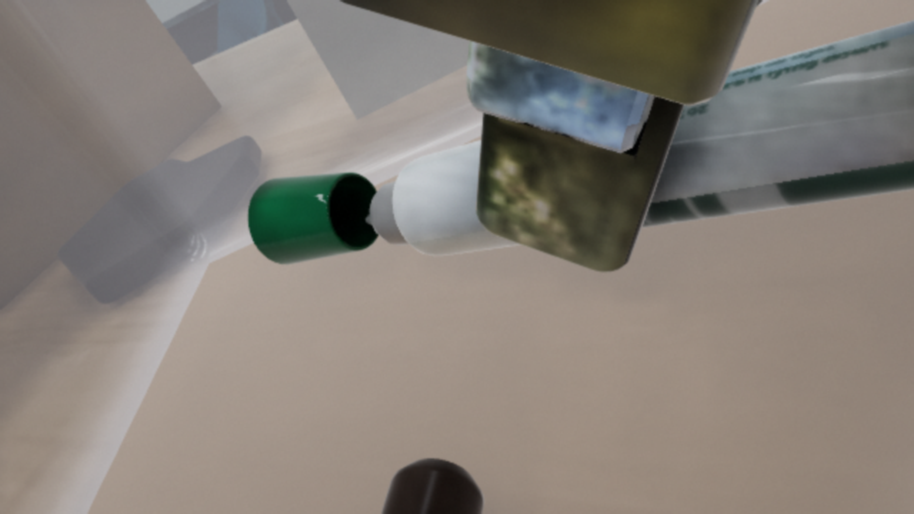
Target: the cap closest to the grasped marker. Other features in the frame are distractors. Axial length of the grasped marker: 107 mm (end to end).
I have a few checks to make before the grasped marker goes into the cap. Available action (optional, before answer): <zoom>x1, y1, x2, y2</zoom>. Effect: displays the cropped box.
<zoom>230, 80, 500, 350</zoom>
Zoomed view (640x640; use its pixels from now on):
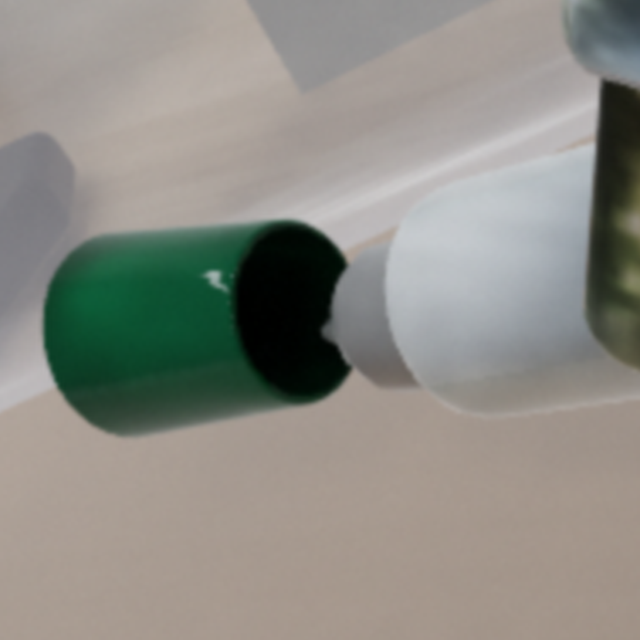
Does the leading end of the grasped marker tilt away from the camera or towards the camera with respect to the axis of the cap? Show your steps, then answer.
If it were straight, the grasped marker would be seen about 45° from end-on
It's seen about 43° from end-on
Its tail end leans 45 - 43 = 2° towards the camera, so its leading end points away from the camera
Answer: away
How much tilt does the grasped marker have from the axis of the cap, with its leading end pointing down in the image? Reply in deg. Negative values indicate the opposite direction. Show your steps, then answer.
Leading end at (326, 332)
20 mm back along its center line: (510, 293)
If it were straight, that would be at (520, 308)
The difference has a component of 15.5 px up in the image
At about 13.77 px/mm, that's 15.5 / 13.77 = 1.1 mm
Its tail end leans asin(1.1 / 20) = 3° that way, so its leading end points down in the image
Answer: +3
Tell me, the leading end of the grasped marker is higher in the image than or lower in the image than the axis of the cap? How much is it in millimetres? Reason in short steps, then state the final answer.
Leading end at (326, 332), cap at (299, 311)
Gap along the axis ≈ 1.3 mm
Pushed straight in, it lands at (314, 333)
Its miss has a component of 23.3 px down in the image
Scale that way ≈ 12.41 px/mm
Offset = 23.3 / 12.41 = 1.9 mm
Answer: 1.9 mm lower
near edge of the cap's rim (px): (236, 319)
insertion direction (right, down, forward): [-0.79, 0.05, 0.61]
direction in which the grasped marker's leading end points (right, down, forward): [-0.75, 0.10, 0.65]
